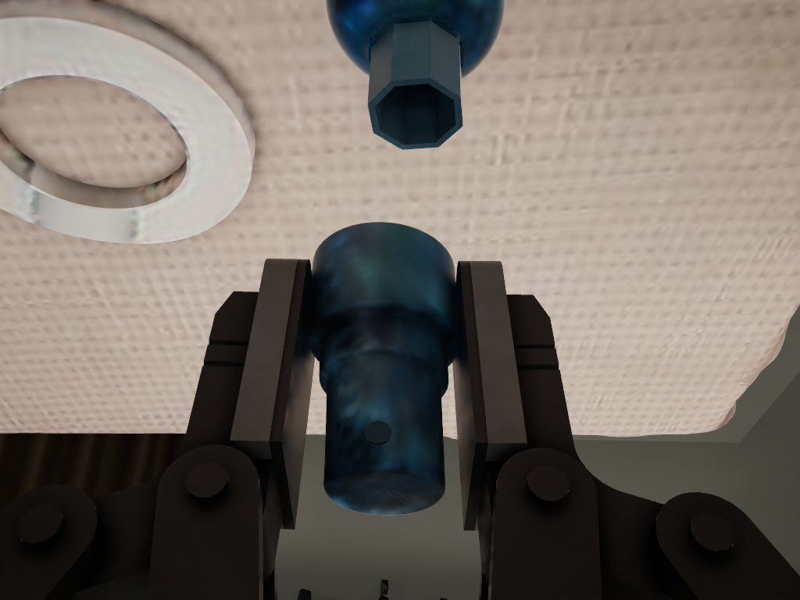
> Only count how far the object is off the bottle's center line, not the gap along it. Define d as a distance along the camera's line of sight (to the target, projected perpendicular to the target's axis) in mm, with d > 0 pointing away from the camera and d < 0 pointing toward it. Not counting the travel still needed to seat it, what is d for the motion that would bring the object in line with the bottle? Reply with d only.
-3
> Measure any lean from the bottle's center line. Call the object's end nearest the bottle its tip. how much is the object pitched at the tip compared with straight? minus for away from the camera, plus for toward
-3°
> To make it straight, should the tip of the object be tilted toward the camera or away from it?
The tip should be tilted 3° toward the camera.
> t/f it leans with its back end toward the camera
true
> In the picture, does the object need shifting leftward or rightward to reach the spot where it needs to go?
It needs shifting rightward.
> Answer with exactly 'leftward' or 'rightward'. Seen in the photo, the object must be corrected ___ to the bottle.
rightward
